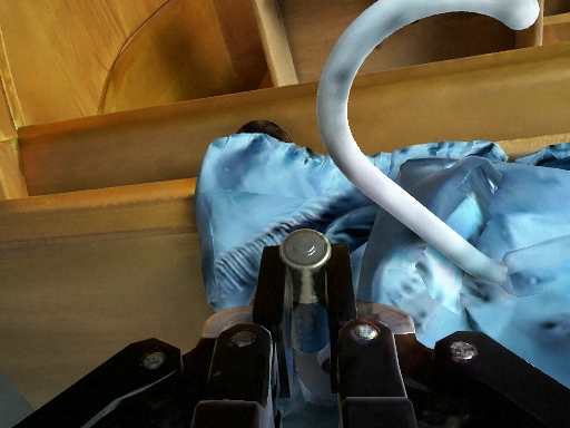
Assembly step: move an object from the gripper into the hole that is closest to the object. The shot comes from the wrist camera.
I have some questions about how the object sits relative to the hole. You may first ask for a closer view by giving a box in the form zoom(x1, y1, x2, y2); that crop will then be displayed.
zoom(210, 228, 410, 428)
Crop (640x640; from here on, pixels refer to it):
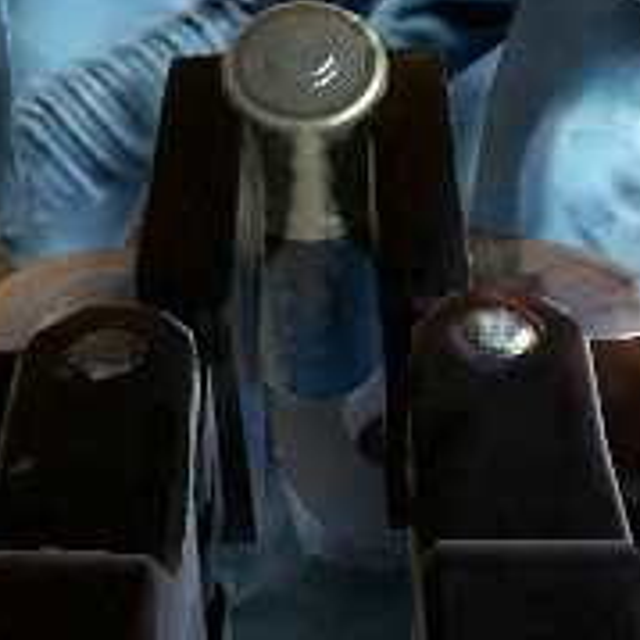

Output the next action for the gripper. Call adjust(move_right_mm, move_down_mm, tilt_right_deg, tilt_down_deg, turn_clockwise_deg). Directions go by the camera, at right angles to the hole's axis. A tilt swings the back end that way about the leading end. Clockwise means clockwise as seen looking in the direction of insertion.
adjust(10.0, -1.2, -1, 12, 0)
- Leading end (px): (318, 344)
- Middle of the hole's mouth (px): (411, 411)
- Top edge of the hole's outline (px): (408, 345)
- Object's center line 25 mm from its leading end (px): (311, 215)
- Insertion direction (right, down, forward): [0.07, 0.48, 0.88]
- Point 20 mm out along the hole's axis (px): (413, 365)
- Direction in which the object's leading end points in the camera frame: [0.06, 0.65, 0.76]
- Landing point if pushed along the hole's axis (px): (328, 422)
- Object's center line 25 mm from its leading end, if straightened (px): (308, 266)
